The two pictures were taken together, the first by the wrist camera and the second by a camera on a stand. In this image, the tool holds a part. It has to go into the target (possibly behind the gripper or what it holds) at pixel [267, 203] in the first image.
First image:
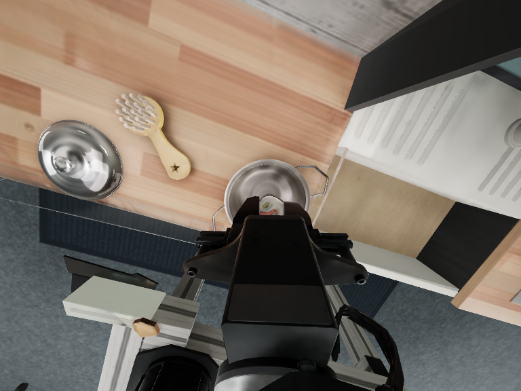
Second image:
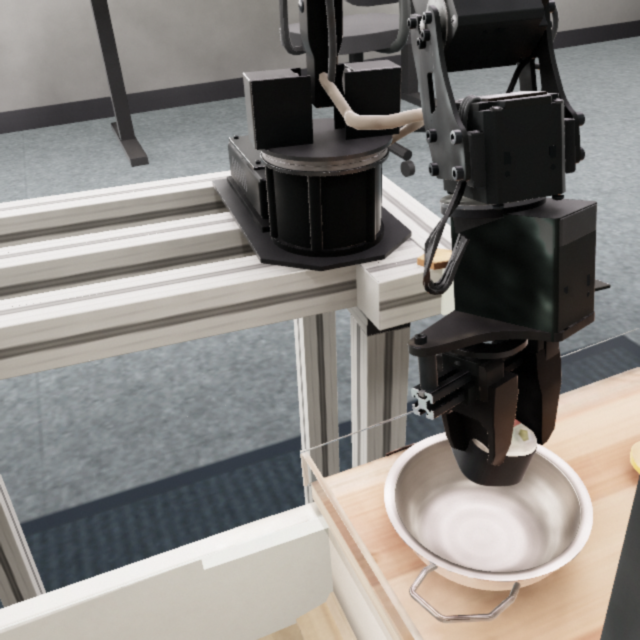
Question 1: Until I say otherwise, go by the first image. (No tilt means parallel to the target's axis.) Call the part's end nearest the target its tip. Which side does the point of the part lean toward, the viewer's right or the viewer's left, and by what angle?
The viewer's right, 2°

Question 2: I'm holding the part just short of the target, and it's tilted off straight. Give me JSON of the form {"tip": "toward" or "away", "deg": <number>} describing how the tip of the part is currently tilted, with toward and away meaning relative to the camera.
{"tip": "away", "deg": 12}

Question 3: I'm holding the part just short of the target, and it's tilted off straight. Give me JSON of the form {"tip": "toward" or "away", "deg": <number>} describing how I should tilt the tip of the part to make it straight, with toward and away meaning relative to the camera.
{"tip": "toward", "deg": 12}

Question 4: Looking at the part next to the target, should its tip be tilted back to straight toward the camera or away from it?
Its tip should be tilted back toward the camera.
